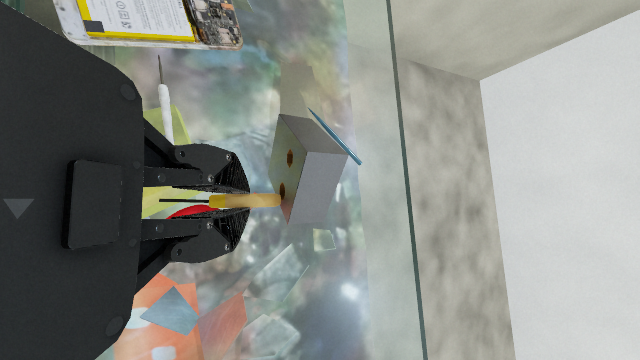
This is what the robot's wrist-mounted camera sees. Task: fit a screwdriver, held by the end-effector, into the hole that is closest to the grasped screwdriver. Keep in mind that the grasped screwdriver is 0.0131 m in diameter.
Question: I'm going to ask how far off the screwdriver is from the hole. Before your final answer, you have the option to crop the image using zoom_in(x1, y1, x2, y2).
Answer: zoom_in(220, 130, 320, 230)
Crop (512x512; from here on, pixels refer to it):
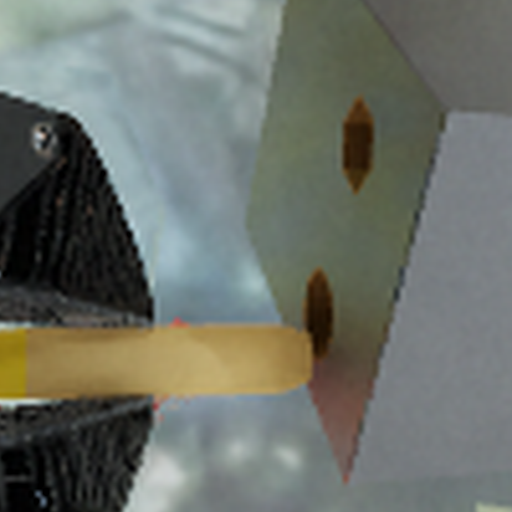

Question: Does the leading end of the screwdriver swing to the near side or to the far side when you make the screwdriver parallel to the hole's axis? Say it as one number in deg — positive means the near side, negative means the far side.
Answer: -0.5

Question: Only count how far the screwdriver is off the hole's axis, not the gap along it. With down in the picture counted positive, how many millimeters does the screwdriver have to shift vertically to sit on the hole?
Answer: -8.4 mm

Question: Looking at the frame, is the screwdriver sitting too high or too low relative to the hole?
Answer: Too low

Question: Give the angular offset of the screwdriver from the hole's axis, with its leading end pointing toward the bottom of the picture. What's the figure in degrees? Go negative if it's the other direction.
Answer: 0.7

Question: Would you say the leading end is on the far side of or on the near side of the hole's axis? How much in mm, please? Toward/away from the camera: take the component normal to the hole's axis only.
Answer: Can't tell exactly from this view: probably between 6.0 mm to the near side and 8.0 mm to the far side. A closer look or another angle would help.

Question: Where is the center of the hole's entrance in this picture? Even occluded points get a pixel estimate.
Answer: [318, 314]

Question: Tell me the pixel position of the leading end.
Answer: [304, 358]

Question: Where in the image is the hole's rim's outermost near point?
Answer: [332, 313]

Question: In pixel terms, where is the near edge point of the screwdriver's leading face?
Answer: [313, 358]

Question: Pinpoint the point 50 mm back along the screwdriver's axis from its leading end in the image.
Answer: [21, 363]

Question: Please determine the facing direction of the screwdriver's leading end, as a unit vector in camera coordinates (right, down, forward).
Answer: [0.89, 0.02, 0.46]

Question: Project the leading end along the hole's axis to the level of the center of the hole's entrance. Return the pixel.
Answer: [322, 357]

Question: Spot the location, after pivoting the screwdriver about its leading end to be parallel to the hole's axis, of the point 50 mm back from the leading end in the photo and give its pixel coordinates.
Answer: [21, 367]
